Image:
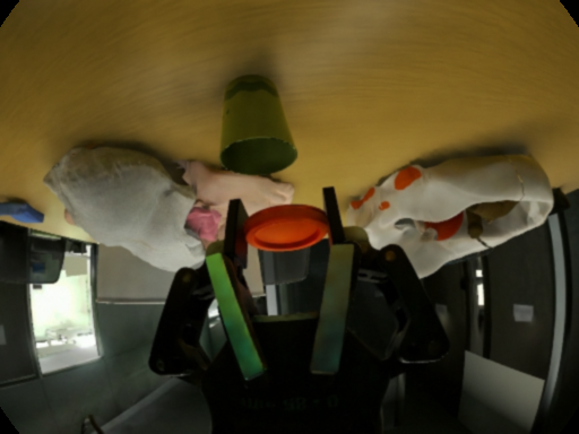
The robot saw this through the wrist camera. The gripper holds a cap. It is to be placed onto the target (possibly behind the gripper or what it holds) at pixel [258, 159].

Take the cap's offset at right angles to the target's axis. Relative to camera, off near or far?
Far

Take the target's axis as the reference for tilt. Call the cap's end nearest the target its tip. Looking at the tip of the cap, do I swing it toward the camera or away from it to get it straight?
Toward

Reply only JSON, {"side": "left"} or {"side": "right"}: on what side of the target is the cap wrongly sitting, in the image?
{"side": "right"}

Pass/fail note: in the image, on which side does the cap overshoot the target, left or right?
Right

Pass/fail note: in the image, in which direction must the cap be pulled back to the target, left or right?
Left
